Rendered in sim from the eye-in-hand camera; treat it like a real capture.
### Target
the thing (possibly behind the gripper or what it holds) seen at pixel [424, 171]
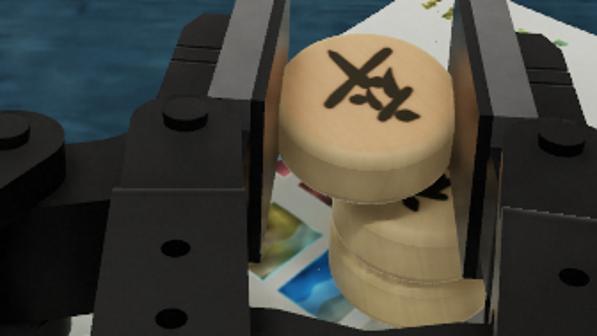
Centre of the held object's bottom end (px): (364, 139)
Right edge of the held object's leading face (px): (454, 150)
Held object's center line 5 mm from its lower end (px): (365, 114)
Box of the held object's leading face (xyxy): [274, 77, 453, 210]
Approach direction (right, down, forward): [-0.04, 0.85, 0.52]
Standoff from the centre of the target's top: 4.8 mm
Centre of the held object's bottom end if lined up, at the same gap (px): (427, 146)
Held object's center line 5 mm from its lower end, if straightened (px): (366, 112)
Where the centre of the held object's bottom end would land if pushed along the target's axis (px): (361, 165)
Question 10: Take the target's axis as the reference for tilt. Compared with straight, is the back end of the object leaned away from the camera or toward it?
Toward the camera
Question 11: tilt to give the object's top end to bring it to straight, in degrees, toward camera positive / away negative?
-6°
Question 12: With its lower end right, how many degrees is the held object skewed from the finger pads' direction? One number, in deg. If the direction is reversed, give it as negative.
0
